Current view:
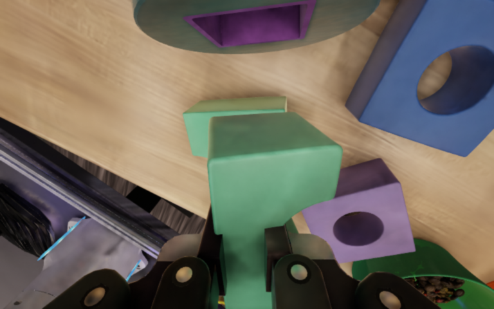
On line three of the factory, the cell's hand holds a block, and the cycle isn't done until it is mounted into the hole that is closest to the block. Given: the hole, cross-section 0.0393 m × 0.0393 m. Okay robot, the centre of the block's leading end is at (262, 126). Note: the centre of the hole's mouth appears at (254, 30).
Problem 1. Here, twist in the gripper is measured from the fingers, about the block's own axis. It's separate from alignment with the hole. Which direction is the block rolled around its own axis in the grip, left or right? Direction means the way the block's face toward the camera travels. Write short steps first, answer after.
Across its leading end, its midline runs from (207, 131) to (315, 122)
Square in the fingers, that would run from (207, 128) to (318, 125)
So it's rolled about 9° right
Answer: right

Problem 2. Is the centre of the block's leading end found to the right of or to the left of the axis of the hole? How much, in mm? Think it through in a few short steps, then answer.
Leading end at (262, 126), hole at (254, 30)
Gap along the axis ≈ 37.4 mm
Pushed straight in, it lands at (257, 1)
Its miss has a component of 4.5 px right
Scale that way ≈ 2.8 px/mm
Offset = 4.5 / 2.8 = 1.6 mm
Answer: right, 1.6 mm

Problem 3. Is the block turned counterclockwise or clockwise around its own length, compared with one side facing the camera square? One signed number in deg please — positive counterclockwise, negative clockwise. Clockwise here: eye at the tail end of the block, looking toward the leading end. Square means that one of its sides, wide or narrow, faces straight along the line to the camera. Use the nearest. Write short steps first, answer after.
Across its leading end, its midline runs from (207, 131) to (315, 122)
Square to the camera, that would run from (208, 127) to (318, 125)
So it's rolled about 11° clockwise
Answer: -11

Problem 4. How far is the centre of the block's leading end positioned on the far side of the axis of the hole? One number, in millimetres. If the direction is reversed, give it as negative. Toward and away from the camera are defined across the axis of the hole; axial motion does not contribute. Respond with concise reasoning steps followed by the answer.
Leading end at (262, 126), hole at (254, 30)
Gap along the axis ≈ 37.4 mm
Pushed straight in, it lands at (257, 1)
Its miss has a component of 27.1 px to the near side
Scale that way ≈ 1.06 px/mm
Offset = 27.1 / 1.06 = 25.6 mm
Answer: -25.6

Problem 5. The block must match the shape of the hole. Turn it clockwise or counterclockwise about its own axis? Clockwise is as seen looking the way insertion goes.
counterclockwise

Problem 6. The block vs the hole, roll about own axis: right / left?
right

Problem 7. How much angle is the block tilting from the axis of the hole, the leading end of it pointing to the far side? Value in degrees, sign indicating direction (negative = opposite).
-12

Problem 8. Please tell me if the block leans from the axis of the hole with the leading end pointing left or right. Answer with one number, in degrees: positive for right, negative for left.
2

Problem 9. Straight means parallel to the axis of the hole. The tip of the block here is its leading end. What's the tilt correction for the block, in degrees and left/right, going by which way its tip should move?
2° left

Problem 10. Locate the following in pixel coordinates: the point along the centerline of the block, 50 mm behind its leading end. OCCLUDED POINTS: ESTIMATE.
(263, 235)

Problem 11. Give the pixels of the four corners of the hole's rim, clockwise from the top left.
(190, 18), (308, 3), (299, 38), (221, 46)

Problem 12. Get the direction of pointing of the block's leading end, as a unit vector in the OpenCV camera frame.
[-0.04, -0.90, -0.43]

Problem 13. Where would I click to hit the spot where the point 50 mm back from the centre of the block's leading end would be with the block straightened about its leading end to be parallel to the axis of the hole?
(267, 253)

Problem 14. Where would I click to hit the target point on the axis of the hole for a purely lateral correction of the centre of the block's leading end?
(258, 120)
